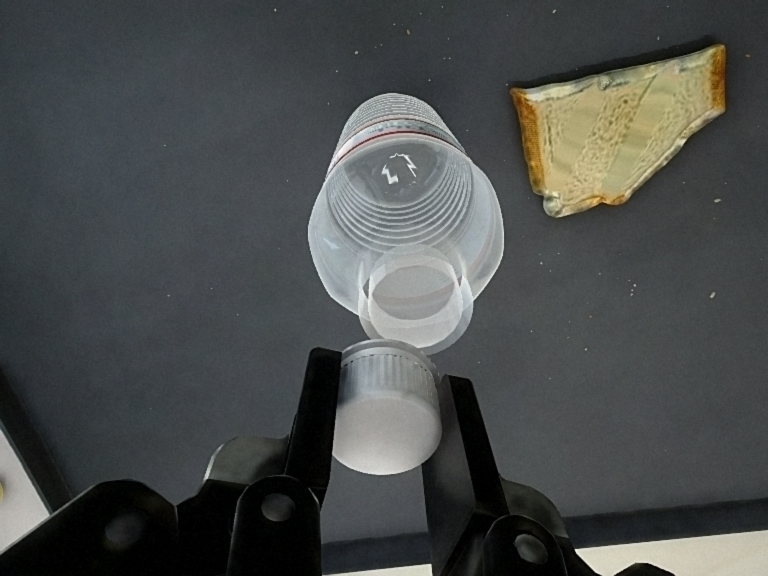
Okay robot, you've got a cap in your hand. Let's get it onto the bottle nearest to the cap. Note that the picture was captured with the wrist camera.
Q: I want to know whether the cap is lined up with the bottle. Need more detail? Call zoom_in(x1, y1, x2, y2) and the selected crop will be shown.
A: zoom_in(230, 170, 590, 530)
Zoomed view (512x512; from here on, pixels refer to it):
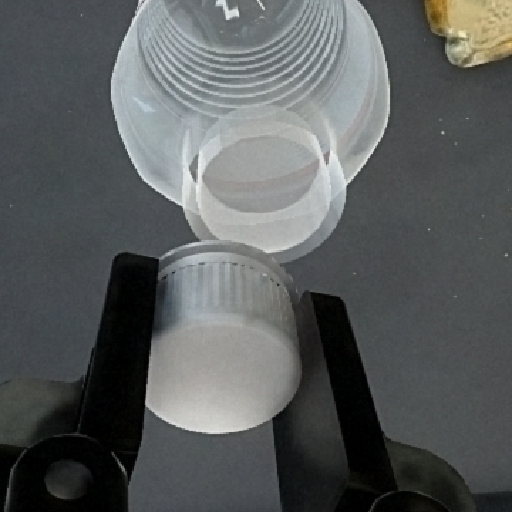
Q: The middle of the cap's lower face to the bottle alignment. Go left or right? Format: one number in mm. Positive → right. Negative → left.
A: 9.1
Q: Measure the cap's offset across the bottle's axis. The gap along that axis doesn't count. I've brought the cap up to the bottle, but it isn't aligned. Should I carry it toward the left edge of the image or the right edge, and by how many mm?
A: The right edge, 9.1 mm
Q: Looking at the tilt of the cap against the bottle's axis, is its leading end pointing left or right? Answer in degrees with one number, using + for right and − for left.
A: 0.3
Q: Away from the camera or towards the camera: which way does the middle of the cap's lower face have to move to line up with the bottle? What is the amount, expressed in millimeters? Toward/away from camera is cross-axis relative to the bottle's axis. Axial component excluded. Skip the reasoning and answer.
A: 16.4 mm towards
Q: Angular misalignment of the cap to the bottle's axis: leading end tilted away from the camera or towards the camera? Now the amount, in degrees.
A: 4.9 deg towards
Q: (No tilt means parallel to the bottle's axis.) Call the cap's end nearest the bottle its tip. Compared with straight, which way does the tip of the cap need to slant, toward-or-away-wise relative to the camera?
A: Away from the camera
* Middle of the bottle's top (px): [264, 197]
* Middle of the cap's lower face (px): [216, 304]
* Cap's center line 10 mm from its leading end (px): [216, 347]
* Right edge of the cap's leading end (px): [298, 299]
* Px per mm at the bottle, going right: 6.1
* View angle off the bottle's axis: 28.5 deg
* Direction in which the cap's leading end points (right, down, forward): [-0.01, -0.51, 0.86]
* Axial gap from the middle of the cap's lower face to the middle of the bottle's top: 6.1 mm
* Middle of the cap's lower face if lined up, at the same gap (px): [266, 215]
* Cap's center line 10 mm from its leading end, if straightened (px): [216, 343]
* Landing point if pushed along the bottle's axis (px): [215, 283]
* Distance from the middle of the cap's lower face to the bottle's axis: 18.7 mm
